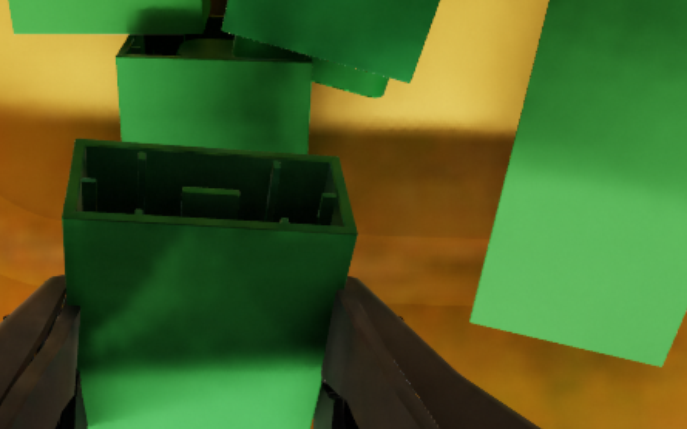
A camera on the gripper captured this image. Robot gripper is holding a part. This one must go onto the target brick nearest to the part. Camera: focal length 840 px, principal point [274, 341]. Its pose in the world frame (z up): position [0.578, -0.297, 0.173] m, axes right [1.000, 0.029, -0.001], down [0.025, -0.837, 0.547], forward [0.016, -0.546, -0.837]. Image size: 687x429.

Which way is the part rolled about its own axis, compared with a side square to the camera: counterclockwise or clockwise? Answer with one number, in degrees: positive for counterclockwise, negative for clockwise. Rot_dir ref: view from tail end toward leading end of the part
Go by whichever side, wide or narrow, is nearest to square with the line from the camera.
-5
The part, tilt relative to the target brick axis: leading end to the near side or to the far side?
Near side
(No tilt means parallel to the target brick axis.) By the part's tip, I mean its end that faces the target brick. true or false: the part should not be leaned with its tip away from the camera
false
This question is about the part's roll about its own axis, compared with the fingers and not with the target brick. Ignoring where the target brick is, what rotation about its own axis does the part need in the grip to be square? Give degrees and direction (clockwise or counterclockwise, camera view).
2° counterclockwise
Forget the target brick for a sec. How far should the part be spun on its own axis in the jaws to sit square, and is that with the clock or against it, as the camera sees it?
2 degrees against the clock
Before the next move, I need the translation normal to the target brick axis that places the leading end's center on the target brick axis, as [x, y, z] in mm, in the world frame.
[-0.1, -0.7, 0.0]
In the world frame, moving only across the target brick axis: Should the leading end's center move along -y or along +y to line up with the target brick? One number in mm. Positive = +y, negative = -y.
-1
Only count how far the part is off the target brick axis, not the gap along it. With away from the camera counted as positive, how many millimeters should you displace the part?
1 mm
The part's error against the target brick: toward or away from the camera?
Toward
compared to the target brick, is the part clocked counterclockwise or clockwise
clockwise
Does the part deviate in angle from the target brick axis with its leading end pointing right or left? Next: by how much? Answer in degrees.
7° left
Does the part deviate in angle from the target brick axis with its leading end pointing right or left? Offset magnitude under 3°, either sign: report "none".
Left
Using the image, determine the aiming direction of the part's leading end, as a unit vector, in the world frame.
[-0.09, 0.20, -0.98]
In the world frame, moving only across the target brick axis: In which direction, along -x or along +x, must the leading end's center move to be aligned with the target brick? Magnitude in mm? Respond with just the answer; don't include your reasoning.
0 mm
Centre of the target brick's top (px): [215, 172]
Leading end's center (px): [199, 269]
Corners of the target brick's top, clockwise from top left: [113, 54], [314, 60], [302, 273], [129, 268]
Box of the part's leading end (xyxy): [74, 137, 339, 370]
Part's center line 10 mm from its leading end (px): [201, 319]
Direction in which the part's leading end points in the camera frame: [-0.08, -0.70, 0.71]
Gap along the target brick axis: 37 mm
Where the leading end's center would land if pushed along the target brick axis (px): [215, 168]
